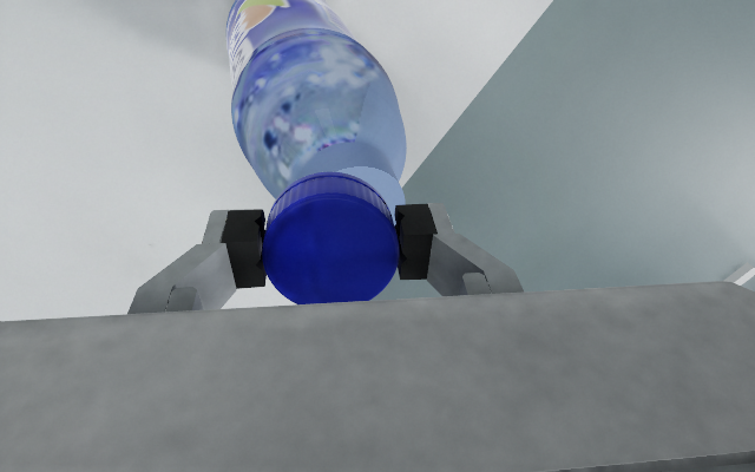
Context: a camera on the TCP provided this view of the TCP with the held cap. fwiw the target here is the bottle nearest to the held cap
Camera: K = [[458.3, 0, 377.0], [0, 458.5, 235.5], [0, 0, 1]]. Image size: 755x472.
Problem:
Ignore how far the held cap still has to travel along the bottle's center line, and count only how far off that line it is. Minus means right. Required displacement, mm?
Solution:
-10.1 mm
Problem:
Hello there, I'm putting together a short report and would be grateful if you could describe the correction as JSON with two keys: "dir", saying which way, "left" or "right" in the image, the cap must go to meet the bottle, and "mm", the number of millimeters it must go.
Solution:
{"dir": "right", "mm": 10.1}
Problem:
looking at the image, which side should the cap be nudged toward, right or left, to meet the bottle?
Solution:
right
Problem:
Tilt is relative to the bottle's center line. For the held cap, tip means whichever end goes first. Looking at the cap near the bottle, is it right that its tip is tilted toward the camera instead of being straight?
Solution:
No
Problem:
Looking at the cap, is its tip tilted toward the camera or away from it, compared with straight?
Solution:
away
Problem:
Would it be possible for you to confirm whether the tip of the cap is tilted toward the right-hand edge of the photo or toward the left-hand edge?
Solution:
It is tilted toward the right-hand edge.
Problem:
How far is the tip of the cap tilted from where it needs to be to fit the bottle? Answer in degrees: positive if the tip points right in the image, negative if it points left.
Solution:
+5°
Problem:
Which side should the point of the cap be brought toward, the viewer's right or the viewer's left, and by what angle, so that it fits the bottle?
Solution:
The viewer's left, 5°
